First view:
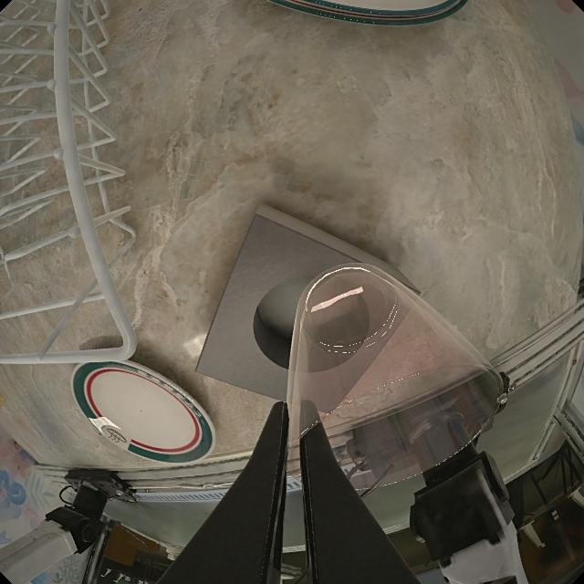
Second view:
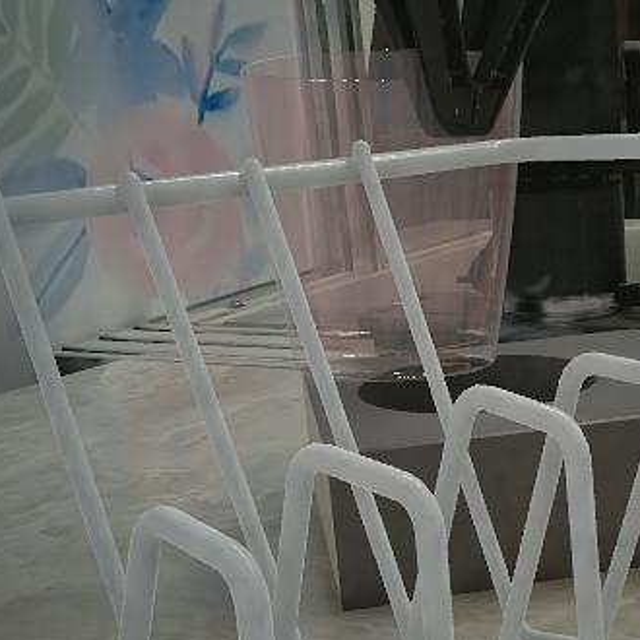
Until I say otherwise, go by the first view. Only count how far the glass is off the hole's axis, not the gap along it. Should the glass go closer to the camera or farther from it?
Farther
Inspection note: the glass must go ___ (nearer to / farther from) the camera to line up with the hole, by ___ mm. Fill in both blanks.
Farther from, 9 mm
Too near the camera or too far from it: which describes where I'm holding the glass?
Too near the camera.
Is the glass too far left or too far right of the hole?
right
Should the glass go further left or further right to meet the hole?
left
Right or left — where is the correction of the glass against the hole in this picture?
Left
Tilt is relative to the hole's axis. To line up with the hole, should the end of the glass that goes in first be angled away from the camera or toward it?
away
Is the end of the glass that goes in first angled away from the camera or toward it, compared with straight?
toward
